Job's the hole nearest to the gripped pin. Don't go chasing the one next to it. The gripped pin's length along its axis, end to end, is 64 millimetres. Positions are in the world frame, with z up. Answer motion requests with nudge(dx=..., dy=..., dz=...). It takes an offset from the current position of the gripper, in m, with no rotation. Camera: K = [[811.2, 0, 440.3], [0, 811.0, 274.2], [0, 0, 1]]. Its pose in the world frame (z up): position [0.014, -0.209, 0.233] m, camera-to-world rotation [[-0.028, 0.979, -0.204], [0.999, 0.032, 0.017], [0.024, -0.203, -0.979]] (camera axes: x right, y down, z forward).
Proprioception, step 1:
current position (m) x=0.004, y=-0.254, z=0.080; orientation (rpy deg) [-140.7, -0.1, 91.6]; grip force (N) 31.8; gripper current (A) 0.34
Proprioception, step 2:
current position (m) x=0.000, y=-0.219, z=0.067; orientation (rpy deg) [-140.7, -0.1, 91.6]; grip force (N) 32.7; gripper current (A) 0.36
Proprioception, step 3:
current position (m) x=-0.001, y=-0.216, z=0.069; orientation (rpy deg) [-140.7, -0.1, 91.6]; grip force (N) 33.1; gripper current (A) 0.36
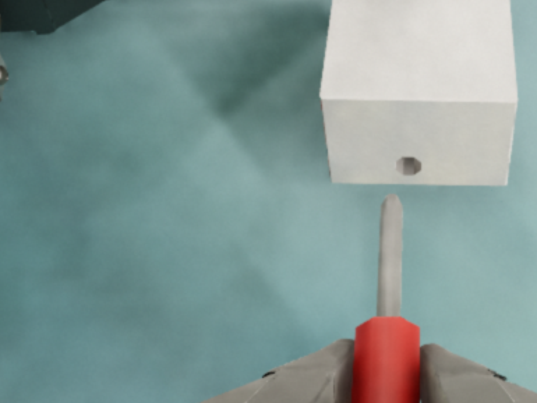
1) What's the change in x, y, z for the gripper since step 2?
x=-0.001, y=0.003, z=0.002
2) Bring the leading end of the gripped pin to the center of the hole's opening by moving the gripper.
nudge(dx=-0.010, dy=0.003, dz=-0.008)
